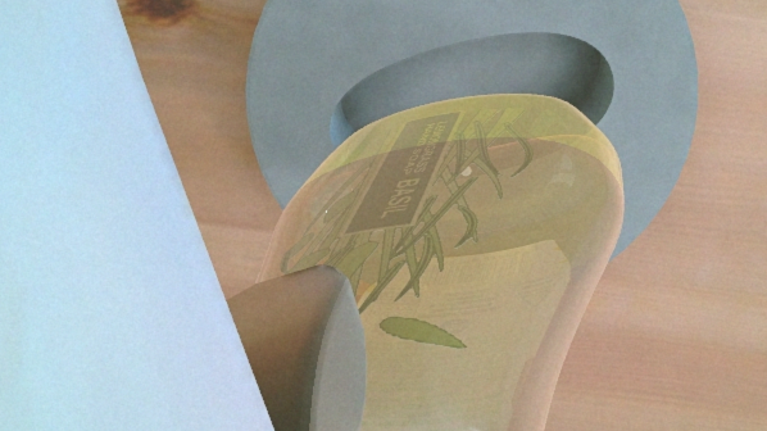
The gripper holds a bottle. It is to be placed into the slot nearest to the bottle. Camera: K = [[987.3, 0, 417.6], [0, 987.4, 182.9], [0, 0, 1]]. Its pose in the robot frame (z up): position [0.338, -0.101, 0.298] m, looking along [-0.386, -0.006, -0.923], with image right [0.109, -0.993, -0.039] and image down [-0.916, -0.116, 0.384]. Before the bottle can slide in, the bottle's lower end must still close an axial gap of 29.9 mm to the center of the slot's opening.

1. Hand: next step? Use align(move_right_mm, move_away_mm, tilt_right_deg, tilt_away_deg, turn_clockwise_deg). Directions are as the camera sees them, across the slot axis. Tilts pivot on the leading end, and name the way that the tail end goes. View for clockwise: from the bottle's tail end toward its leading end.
align(1.0, -4.4, 10, -3, 0)

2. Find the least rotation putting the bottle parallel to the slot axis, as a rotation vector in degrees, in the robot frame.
[10, 4, 0]

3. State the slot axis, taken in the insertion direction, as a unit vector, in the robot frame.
[0.00, 0.00, -1.00]

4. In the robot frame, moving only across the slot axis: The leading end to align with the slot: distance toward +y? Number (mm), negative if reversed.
-0.3

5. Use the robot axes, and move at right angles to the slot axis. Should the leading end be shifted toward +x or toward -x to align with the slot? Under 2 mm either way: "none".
+x

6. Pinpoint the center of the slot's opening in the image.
(469, 110)

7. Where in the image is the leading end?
(467, 166)

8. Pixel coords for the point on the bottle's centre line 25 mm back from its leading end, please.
(448, 212)

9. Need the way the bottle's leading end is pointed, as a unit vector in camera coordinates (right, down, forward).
[0.21, -0.42, 0.88]

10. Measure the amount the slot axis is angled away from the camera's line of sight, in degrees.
18

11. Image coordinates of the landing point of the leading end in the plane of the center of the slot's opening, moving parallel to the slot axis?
(466, 126)

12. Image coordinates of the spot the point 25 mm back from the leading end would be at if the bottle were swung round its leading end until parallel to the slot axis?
(468, 208)
